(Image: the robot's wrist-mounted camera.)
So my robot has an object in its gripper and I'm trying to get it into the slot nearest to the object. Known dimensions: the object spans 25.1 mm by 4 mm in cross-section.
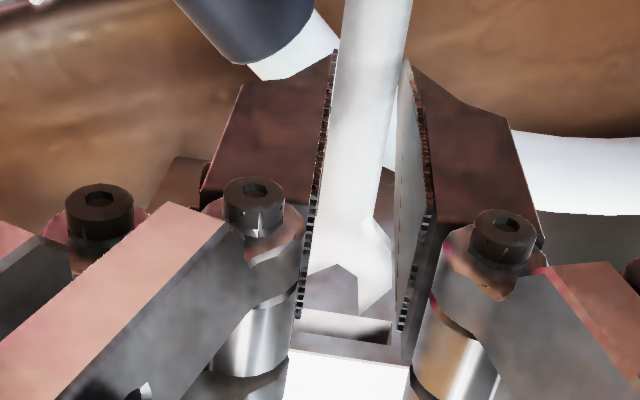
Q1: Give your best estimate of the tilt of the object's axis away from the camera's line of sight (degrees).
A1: 48 degrees
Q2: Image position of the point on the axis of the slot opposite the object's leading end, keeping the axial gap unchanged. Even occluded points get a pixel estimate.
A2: (327, 318)
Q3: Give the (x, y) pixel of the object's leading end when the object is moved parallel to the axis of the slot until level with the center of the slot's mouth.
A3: (328, 311)
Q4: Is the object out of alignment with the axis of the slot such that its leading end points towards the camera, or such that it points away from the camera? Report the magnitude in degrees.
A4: Away, 1 degree
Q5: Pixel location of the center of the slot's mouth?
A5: (326, 323)
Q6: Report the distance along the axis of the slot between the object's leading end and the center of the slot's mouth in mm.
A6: 1.6 mm
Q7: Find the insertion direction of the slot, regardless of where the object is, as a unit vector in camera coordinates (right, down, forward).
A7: [-0.11, 0.83, 0.54]
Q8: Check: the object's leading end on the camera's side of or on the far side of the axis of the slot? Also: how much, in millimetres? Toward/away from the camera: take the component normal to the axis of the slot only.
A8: Far side, 4.0 mm
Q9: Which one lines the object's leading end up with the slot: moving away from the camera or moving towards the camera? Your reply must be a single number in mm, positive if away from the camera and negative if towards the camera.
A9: -4.0
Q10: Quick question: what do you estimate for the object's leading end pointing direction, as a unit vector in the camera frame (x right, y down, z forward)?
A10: [-0.12, 0.82, 0.56]
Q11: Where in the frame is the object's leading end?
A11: (329, 306)
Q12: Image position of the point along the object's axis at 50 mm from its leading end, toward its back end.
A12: (363, 106)
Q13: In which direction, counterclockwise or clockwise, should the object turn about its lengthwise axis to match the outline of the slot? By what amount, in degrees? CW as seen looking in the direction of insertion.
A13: Clockwise, 1 degree
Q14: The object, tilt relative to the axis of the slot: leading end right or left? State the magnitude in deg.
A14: Left, 1 degree
